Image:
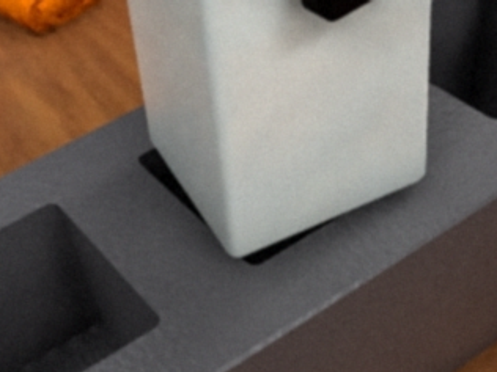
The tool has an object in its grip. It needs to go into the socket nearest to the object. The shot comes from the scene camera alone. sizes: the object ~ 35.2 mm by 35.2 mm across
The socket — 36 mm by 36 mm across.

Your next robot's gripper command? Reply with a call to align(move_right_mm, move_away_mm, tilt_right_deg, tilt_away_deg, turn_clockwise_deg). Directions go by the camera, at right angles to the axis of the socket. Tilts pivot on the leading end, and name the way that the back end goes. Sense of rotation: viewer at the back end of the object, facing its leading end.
align(-1.1, 1.4, 0, 1, -10)
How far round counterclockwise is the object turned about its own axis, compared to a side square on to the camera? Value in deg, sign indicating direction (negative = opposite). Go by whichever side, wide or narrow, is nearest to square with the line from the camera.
24.8
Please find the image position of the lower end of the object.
(281, 159)
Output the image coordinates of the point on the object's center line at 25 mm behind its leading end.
(271, 19)
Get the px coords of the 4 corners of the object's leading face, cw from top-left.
(148, 140), (321, 72), (428, 179), (232, 264)
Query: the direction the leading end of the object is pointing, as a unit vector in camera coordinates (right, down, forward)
[0.11, 0.56, 0.82]
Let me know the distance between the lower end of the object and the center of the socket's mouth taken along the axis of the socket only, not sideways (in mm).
1 mm
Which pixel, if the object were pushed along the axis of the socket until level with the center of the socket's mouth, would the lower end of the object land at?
(281, 165)
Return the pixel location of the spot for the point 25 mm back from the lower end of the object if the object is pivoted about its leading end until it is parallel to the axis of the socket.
(271, 17)
